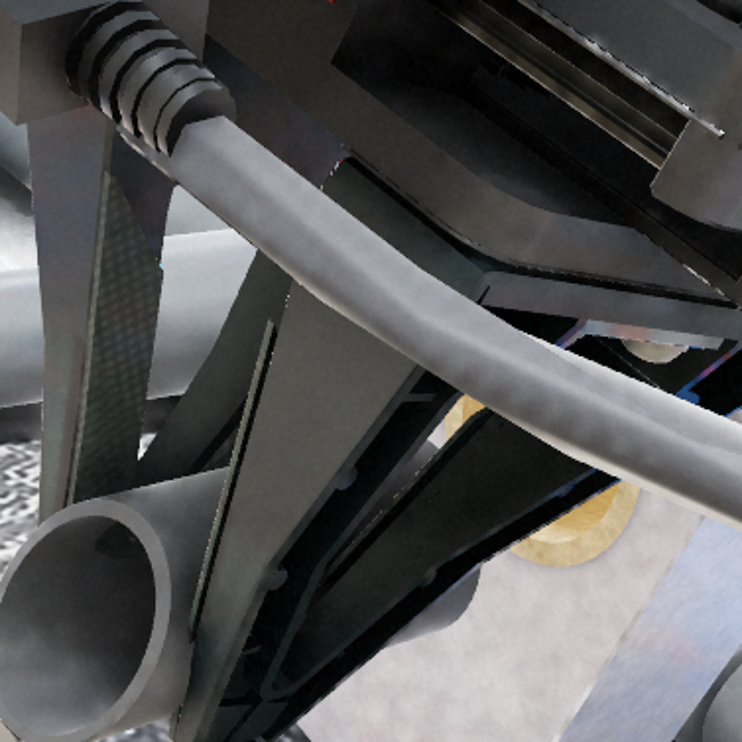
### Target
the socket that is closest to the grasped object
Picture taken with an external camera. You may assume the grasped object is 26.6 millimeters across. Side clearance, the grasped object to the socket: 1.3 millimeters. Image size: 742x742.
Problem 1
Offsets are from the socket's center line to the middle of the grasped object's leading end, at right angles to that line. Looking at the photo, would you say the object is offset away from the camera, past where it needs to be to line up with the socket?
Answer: No
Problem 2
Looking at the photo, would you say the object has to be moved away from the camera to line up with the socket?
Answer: Yes
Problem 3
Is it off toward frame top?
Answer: No
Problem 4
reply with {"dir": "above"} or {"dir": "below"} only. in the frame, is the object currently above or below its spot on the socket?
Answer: {"dir": "below"}
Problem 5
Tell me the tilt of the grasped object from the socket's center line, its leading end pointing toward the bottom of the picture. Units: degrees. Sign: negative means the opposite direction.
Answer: 1
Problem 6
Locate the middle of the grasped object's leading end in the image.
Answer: (408, 531)
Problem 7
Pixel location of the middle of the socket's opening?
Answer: (539, 439)
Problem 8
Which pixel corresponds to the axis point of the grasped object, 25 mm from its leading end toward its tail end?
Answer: (260, 572)
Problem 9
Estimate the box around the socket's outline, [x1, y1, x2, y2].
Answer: [462, 334, 622, 542]
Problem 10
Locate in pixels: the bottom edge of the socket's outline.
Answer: (568, 540)
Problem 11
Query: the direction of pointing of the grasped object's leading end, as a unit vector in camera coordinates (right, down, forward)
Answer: [0.77, -0.21, 0.60]
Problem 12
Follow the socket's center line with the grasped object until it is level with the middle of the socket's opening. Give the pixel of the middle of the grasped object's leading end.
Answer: (575, 481)
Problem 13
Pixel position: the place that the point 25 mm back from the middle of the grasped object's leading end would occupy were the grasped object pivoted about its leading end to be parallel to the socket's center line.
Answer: (261, 574)
